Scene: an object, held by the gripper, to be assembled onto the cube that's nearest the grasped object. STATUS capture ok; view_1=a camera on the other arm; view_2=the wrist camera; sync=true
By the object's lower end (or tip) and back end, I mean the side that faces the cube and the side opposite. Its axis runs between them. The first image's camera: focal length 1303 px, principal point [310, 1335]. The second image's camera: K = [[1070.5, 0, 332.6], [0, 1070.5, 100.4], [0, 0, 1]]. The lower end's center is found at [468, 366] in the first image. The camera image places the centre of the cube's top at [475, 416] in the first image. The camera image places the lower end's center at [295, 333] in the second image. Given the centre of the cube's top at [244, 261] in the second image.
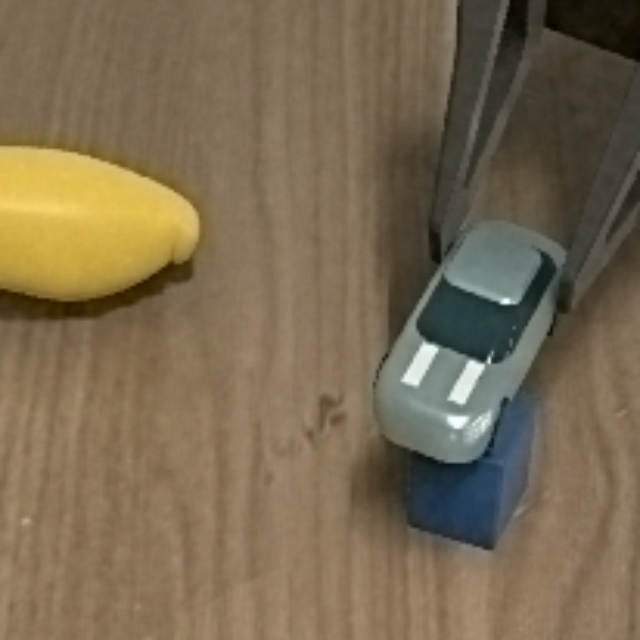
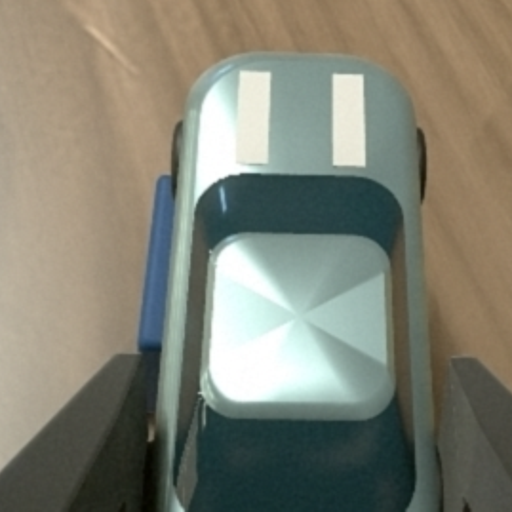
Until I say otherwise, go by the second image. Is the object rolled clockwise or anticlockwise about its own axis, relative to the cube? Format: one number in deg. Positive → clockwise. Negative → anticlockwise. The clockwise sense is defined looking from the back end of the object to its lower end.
0

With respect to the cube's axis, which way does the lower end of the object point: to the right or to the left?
right

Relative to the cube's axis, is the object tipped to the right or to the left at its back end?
left

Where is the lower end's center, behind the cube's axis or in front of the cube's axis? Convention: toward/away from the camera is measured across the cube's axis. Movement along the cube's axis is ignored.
in front

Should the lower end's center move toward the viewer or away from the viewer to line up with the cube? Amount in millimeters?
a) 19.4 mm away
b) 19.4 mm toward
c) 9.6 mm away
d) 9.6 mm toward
c

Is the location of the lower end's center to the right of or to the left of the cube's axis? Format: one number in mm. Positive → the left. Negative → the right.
-8.6

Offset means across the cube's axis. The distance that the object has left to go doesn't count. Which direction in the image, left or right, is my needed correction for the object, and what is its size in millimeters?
Left, 8.6 mm
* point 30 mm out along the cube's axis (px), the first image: [486, 288]
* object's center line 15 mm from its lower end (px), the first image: [479, 305]
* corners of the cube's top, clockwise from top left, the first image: [446, 369], [541, 395], [504, 464], [408, 437]
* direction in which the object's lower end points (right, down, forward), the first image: [-0.06, 0.28, 0.96]
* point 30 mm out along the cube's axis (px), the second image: [269, 138]
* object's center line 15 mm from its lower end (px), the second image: [298, 280]
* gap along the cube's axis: 3.5 mm
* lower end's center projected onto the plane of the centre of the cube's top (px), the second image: [291, 344]
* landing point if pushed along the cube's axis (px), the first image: [467, 380]

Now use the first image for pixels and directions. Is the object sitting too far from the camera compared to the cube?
Yes

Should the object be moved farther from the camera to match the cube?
No

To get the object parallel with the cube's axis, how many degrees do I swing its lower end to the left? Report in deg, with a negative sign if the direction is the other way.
-6

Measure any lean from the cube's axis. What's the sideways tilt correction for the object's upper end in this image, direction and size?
Left, 6°
